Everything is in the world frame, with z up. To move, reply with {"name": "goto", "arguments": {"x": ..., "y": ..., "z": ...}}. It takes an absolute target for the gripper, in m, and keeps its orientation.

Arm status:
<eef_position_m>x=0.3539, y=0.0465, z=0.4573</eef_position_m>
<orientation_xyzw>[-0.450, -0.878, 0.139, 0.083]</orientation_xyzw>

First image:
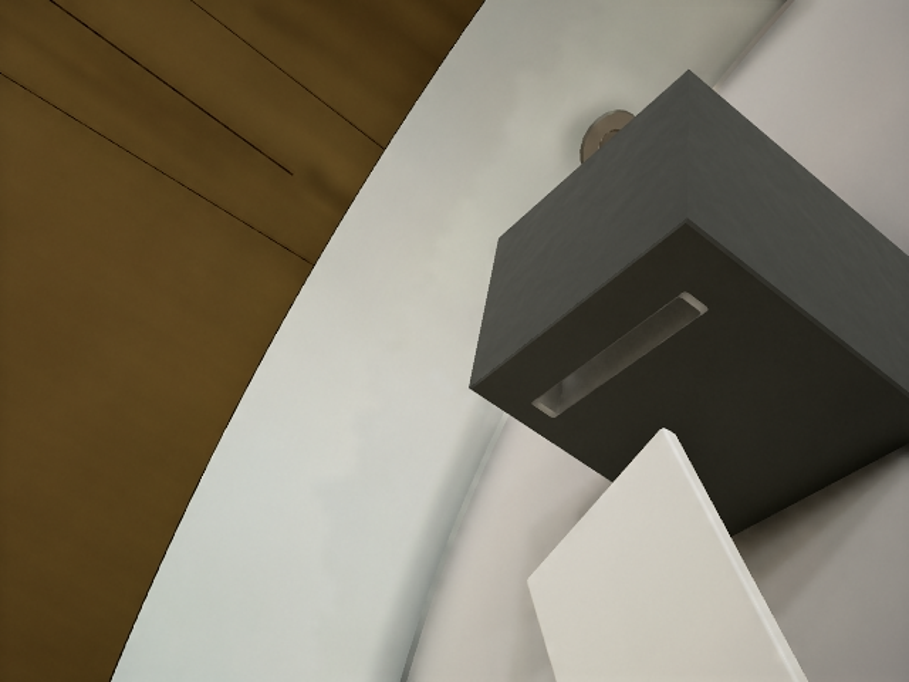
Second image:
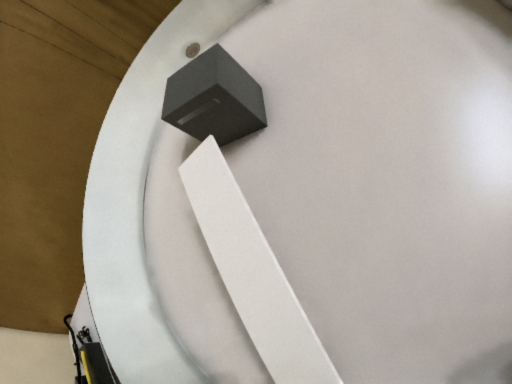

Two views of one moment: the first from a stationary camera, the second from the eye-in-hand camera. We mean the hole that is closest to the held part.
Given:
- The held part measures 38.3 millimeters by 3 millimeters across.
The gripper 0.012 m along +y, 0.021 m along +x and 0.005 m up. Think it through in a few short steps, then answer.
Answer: Now at x=0.3539, y=0.0465, z=0.4573
Move by x=0.0210, y=0.0120, z=0.0050
x: 0.3539 + 0.0210 = 0.3749
y: 0.0465 + 0.0120 = 0.0585
z: 0.4573 + 0.0050 = 0.4623
Answer: {"name": "goto", "arguments": {"x": 0.3749, "y": 0.0585, "z": 0.4623}}
